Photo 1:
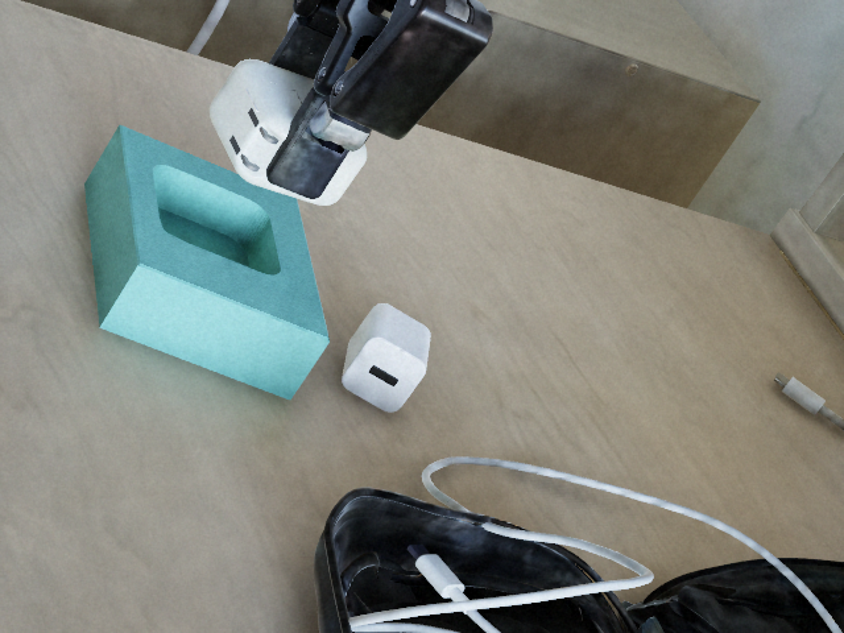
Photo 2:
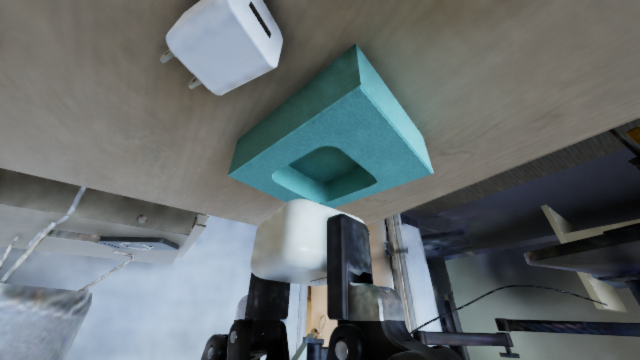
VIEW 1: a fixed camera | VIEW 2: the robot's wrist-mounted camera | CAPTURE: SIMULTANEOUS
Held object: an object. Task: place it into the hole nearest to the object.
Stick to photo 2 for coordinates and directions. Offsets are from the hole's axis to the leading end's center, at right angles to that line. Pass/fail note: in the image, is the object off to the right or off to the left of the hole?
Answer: Off to the left
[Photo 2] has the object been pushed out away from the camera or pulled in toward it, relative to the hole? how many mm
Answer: pulled in toward the camera, 2 mm
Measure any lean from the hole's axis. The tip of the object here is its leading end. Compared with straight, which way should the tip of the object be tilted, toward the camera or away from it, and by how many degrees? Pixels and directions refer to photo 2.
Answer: Toward the camera, 2°
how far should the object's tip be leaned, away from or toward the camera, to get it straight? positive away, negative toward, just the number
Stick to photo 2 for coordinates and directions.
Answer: -2°
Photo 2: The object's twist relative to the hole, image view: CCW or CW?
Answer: CCW
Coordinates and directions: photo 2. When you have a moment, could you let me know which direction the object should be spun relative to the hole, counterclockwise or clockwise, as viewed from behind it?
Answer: Clockwise
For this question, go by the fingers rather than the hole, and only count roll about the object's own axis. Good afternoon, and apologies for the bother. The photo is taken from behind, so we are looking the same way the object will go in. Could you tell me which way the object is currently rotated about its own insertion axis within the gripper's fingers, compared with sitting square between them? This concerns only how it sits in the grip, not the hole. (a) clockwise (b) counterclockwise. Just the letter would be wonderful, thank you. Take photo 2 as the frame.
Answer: b
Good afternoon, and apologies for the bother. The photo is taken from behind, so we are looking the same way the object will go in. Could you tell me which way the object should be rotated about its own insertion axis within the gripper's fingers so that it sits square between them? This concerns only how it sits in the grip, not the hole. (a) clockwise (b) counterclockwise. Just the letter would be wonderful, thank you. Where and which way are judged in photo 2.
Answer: a
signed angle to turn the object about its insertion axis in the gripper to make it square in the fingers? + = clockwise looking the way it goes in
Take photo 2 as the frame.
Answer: +14°
